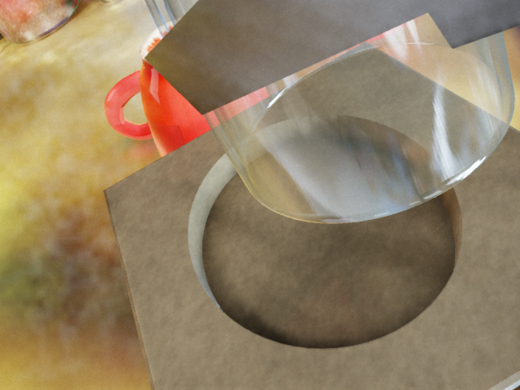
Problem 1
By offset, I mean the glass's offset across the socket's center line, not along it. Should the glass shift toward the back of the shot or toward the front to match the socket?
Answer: Toward the front
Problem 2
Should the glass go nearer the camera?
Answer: Yes
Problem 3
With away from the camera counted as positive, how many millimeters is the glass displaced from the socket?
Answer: 21.3 mm
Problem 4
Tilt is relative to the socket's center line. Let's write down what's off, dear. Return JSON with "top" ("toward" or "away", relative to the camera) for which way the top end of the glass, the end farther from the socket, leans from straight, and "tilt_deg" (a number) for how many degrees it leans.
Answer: {"top": "away", "tilt_deg": 7}
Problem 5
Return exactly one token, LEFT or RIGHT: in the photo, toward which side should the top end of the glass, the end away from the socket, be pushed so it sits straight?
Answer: RIGHT
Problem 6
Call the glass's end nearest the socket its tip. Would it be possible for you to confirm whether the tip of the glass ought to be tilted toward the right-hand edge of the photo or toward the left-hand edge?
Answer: It ought to be tilted toward the left-hand edge.
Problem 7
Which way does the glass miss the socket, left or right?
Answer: right
